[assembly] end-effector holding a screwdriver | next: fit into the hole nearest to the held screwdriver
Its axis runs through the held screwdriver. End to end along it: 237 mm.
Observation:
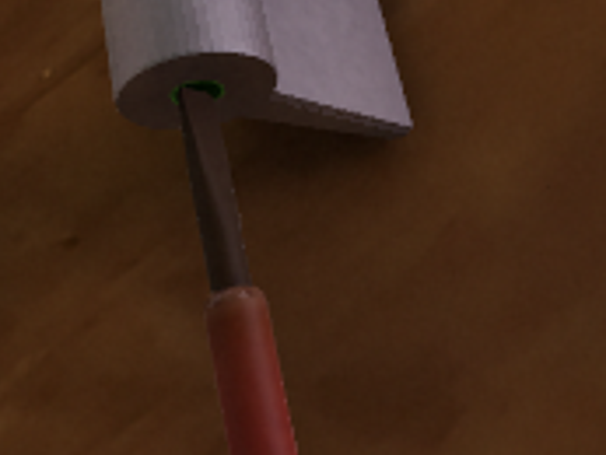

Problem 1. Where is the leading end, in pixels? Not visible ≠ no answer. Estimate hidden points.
(194, 91)

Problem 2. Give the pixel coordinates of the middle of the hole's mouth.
(197, 93)

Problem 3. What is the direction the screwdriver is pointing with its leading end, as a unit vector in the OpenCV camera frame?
[-0.19, -0.87, 0.45]

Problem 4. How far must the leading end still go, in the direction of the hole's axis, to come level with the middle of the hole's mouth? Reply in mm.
1.2 mm

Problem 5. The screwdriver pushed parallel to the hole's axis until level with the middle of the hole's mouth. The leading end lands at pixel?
(193, 84)

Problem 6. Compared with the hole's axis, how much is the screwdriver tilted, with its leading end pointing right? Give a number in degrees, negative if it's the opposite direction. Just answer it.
-0.2

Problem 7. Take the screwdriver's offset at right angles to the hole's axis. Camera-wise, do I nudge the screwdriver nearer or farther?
farther

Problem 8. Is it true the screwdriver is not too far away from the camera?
Yes
